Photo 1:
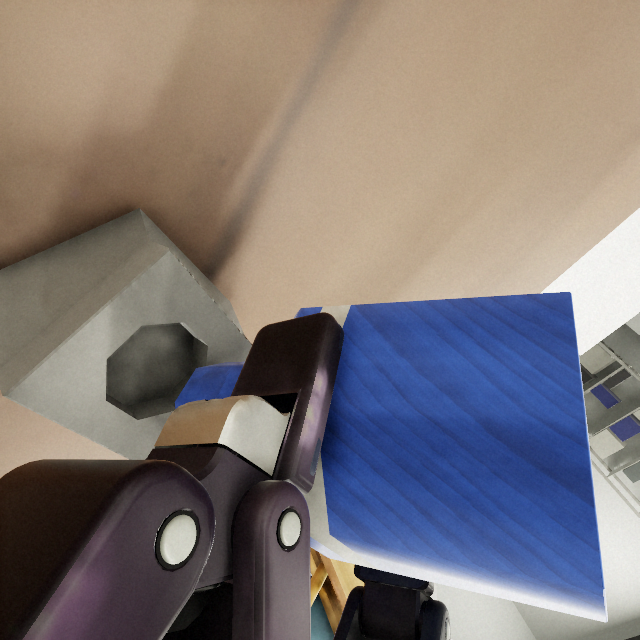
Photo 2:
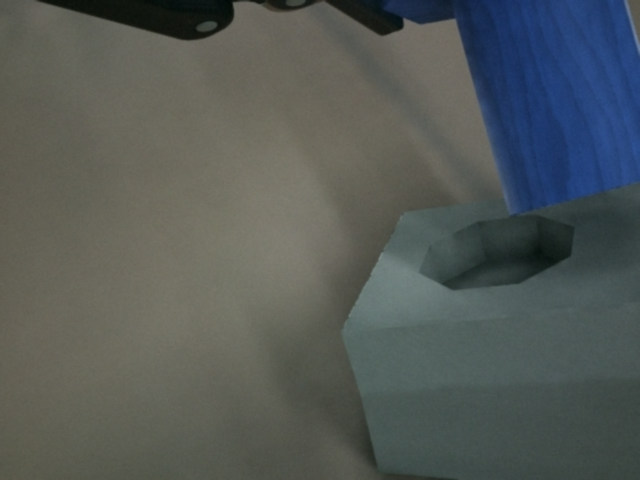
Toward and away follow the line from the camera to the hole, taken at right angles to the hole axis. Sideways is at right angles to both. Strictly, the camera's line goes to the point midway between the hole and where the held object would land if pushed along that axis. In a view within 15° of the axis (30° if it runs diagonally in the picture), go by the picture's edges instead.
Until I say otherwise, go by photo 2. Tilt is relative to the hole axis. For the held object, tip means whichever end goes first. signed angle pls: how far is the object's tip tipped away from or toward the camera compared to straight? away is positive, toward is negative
-23°
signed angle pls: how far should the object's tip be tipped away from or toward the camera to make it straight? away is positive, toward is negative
+23°
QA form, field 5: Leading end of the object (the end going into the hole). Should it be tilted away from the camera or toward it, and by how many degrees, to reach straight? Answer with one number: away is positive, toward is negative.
23°
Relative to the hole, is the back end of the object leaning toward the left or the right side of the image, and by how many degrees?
Toward the left side, 4 degrees
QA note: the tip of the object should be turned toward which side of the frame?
Left
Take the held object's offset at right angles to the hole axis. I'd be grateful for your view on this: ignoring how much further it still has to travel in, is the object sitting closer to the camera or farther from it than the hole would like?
closer
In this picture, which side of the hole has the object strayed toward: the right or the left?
It has strayed toward the right.
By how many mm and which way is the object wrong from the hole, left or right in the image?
23 mm right
